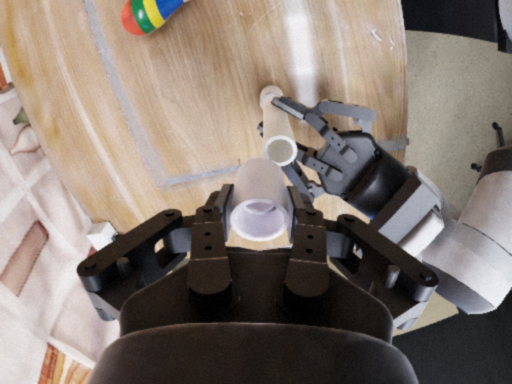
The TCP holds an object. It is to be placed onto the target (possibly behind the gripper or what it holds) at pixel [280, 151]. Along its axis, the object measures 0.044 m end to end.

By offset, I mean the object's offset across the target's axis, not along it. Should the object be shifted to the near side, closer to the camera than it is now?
Yes

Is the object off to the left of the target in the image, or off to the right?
It's off to the left.

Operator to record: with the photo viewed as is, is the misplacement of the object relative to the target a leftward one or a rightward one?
Leftward
